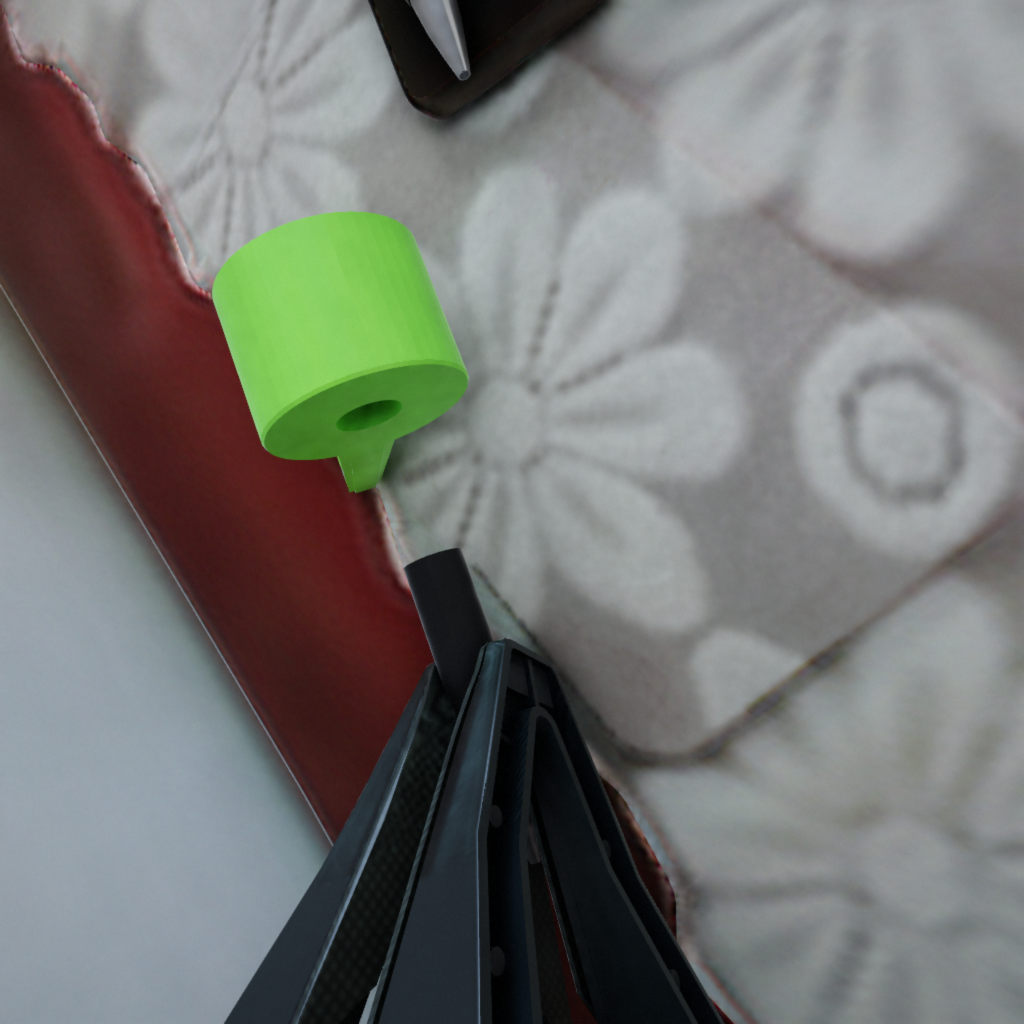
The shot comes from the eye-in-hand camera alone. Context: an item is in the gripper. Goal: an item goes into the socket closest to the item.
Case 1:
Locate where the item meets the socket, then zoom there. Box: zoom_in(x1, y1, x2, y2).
zoom_in(140, 360, 560, 780)
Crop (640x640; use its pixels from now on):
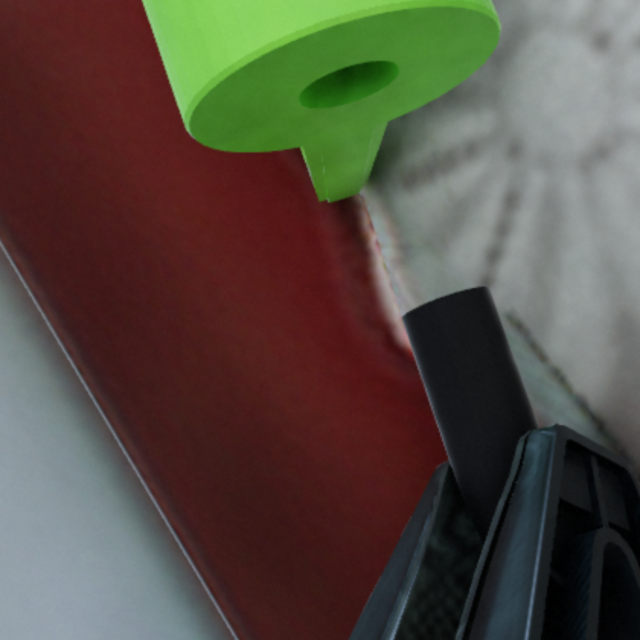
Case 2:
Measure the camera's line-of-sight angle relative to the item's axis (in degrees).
80.7°
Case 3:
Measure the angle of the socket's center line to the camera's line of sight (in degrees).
70.8°
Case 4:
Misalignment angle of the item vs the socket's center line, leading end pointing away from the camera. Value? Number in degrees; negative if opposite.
1.4
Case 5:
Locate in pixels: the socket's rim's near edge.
(342, 68)
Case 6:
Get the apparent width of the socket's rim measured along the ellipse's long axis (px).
107 px
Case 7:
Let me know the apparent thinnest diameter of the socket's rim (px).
35 px
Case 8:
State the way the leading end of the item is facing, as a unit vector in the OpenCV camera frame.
[-0.34, -0.92, 0.18]
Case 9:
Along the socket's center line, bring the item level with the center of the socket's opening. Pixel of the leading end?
(372, 105)
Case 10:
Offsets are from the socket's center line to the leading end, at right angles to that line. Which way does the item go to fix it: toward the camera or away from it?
Toward the camera, 9 mm.
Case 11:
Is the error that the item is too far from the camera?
Yes
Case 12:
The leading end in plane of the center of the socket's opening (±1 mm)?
no
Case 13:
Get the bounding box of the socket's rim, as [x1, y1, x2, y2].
[298, 60, 399, 108]
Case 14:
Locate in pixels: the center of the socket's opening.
(349, 85)
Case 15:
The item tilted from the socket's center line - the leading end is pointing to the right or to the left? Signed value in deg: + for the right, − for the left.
1.0
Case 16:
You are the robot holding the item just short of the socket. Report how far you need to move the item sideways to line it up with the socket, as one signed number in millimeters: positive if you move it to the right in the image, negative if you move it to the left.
-2 mm
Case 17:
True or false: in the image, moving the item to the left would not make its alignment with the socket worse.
True
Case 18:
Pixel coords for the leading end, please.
(445, 303)
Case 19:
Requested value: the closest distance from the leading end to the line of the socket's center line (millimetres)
9 mm
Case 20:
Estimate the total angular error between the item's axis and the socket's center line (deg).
1.7°
